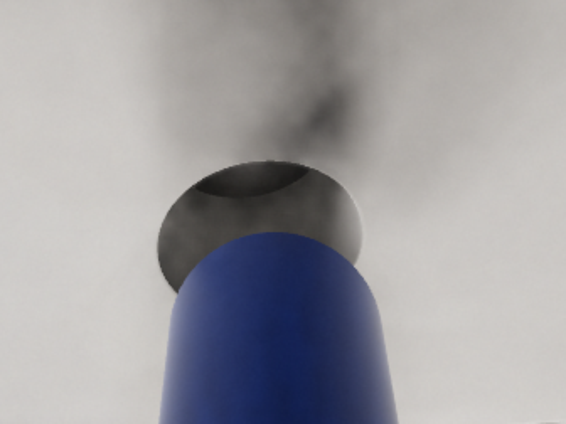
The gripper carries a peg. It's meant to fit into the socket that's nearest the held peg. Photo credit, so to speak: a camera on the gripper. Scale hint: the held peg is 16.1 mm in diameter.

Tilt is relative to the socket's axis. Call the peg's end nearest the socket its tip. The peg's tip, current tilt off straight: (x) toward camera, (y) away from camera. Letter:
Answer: y

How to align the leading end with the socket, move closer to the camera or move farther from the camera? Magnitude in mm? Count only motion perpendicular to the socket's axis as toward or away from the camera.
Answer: 0 mm

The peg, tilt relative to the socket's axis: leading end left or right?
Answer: Right

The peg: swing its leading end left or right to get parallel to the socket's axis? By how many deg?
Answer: Left, 4°

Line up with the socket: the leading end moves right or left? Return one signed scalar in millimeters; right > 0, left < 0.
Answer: 0

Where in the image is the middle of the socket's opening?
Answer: (260, 243)

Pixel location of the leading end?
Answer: (275, 333)

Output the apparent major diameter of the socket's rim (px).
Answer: 205 px

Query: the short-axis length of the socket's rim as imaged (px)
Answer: 156 px

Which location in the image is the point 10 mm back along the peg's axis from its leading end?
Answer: (277, 416)

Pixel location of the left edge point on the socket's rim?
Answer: (158, 259)

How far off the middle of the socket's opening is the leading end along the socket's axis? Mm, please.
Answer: 9 mm

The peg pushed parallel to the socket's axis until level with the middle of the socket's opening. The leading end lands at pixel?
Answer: (262, 239)

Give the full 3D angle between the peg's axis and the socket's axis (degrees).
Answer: 20°
